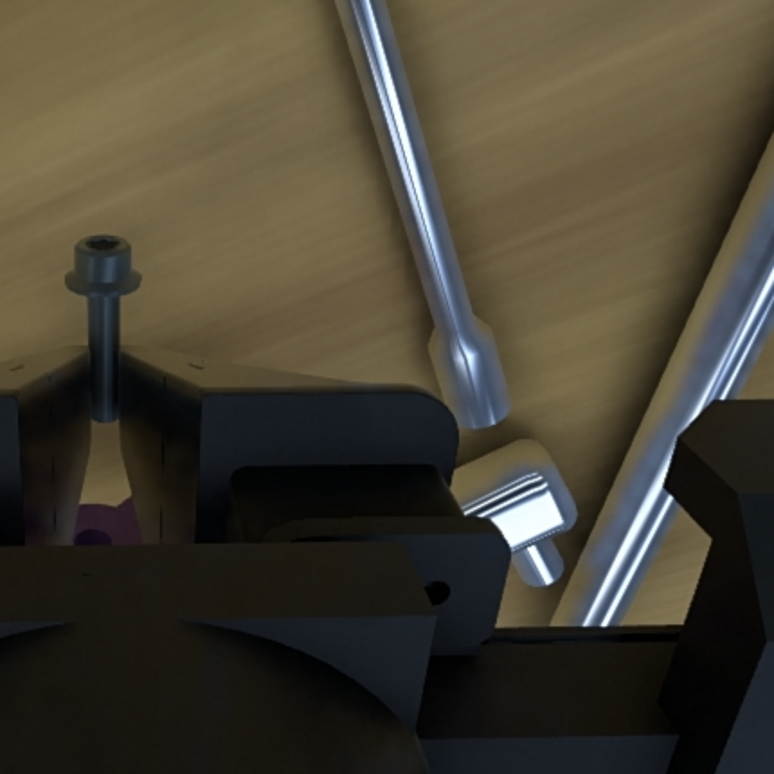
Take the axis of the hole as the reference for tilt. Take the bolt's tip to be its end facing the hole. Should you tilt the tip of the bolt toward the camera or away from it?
away

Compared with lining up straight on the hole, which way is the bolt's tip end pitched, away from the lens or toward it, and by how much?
Toward the lens, 6°

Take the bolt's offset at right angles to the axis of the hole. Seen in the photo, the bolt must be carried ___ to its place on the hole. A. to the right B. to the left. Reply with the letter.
B

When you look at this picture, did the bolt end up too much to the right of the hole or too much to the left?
right

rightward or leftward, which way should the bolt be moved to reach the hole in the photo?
leftward

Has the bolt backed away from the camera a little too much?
Yes

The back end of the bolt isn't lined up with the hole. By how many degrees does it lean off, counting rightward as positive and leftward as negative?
-2°

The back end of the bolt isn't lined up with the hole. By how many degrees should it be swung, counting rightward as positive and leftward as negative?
+2°

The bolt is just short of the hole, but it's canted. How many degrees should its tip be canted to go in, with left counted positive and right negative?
+2°
